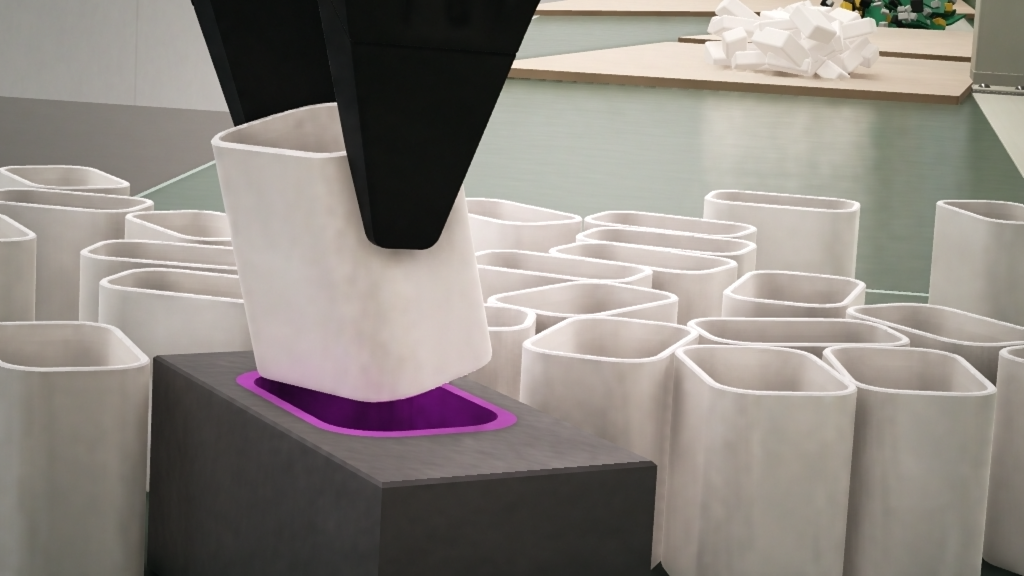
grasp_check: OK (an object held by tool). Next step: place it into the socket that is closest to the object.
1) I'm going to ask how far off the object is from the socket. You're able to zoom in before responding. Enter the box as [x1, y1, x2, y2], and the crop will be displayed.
[150, 90, 630, 570]
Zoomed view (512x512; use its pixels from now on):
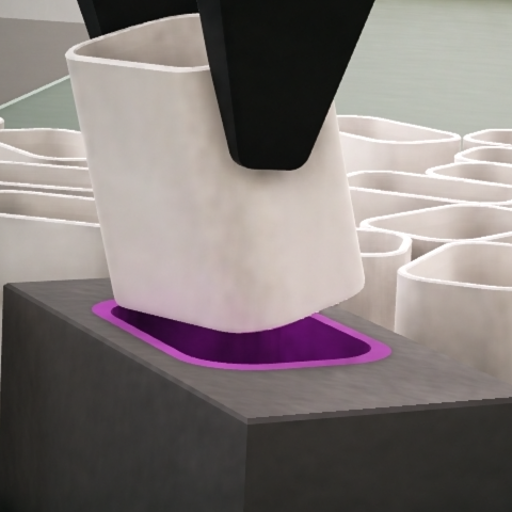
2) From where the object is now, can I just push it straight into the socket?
Not yet. Tilt the object's rear end 13° right and 6° to the far side, pivoting on its leading end. Twist it 12° clockwise, as seen from its rear end. Then slide it straight in.
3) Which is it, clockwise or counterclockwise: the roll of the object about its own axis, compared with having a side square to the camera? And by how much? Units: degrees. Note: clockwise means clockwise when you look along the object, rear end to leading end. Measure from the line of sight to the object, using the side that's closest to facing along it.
35° counterclockwise
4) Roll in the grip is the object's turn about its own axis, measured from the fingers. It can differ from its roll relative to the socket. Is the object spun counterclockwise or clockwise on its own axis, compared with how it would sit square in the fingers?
counterclockwise
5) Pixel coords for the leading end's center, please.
(238, 294)
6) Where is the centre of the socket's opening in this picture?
(238, 328)
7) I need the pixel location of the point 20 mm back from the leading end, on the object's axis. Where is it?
(216, 174)
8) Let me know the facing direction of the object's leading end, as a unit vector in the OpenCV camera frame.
[0.16, 0.95, 0.28]
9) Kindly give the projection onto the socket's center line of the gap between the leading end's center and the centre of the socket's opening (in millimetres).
5.7
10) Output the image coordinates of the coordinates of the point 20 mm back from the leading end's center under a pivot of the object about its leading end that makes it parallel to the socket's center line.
(244, 170)
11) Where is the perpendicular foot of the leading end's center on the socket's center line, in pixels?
(239, 293)
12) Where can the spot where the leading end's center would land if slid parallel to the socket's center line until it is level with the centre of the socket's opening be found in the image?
(237, 329)
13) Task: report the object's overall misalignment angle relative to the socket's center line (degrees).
14
